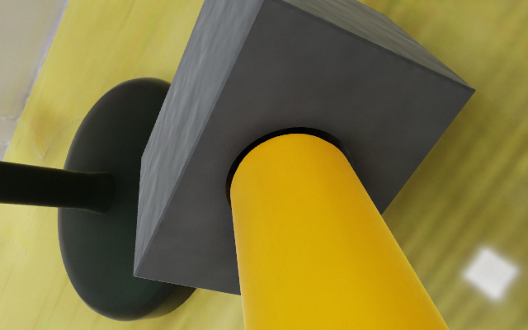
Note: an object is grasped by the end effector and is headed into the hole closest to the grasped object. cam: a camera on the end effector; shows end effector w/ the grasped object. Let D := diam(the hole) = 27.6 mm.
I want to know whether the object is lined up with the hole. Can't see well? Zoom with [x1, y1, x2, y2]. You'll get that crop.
[100, 30, 400, 330]
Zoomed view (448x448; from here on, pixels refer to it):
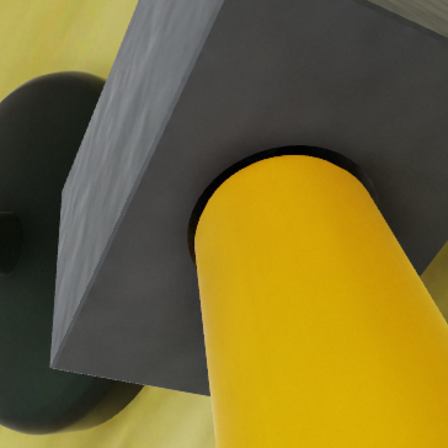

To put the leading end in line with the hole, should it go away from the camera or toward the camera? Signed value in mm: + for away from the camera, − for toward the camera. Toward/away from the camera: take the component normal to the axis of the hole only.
+2.5

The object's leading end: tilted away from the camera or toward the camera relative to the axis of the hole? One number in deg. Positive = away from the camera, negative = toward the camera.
+1

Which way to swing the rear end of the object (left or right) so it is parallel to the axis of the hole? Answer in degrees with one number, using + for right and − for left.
+1
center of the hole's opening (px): (284, 230)
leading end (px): (282, 224)
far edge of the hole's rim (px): (308, 295)
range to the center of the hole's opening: 9.8 cm
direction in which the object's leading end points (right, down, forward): [-0.15, -0.56, 0.81]
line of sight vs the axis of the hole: 40°
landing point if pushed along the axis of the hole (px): (279, 217)
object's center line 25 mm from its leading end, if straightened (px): (332, 363)
